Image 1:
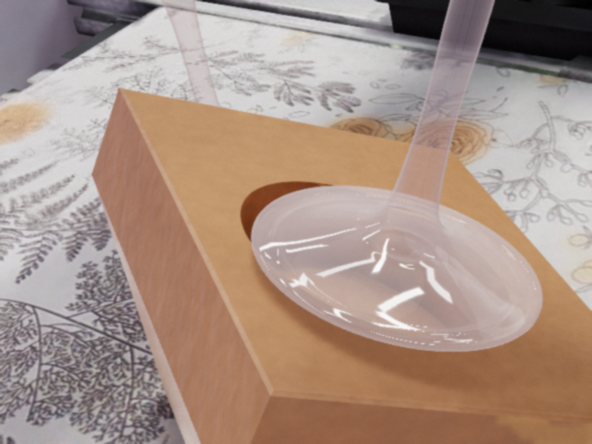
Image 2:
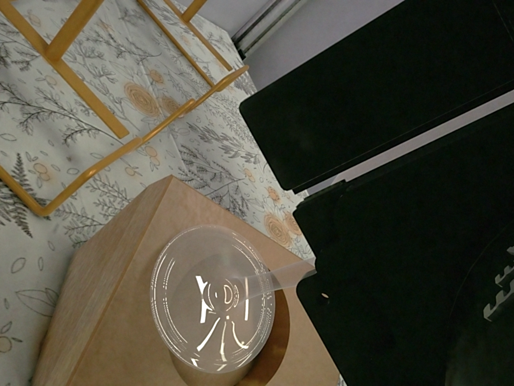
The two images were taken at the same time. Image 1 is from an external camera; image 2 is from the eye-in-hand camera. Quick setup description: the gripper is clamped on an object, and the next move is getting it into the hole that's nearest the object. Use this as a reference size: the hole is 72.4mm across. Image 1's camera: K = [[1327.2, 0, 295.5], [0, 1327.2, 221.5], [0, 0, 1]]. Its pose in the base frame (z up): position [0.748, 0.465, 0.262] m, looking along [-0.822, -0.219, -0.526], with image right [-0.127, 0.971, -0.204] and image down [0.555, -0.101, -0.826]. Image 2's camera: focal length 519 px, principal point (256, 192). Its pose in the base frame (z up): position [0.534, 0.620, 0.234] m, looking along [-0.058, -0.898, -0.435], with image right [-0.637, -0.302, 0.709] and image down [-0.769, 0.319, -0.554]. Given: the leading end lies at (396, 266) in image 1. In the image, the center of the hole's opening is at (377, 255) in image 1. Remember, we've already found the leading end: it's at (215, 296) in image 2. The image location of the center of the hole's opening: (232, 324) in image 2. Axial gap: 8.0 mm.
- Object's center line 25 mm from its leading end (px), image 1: (423, 172)
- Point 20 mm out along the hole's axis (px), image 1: (406, 186)
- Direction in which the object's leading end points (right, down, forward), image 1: [-0.21, 0.86, 0.47]
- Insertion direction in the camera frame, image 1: [-0.33, 0.85, 0.41]
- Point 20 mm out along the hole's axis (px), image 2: (255, 325)
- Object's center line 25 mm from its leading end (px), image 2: (246, 287)
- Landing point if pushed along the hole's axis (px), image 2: (207, 296)
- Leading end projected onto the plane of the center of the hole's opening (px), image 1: (383, 294)
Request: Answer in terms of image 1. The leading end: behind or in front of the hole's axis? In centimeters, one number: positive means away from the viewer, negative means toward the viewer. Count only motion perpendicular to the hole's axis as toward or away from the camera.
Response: -1.9
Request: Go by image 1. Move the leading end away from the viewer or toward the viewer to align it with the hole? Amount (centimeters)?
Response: 1.9 cm away
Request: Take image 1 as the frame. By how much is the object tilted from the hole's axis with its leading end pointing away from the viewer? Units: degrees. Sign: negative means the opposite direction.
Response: 5
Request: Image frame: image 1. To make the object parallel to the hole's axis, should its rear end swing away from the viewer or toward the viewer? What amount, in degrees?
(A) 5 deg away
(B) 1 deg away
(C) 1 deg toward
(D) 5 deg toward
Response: A
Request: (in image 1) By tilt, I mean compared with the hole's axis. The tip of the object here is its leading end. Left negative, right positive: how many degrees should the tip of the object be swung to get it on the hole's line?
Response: -7°
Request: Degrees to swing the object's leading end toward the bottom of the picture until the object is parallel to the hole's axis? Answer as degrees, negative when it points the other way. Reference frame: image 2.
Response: -7
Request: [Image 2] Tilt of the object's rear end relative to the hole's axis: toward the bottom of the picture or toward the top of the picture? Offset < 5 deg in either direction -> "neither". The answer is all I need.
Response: Up
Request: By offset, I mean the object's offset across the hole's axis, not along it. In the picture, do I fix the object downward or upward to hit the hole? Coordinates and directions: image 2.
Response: Fix it downward in the picture.
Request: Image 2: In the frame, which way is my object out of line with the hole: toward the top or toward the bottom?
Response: top
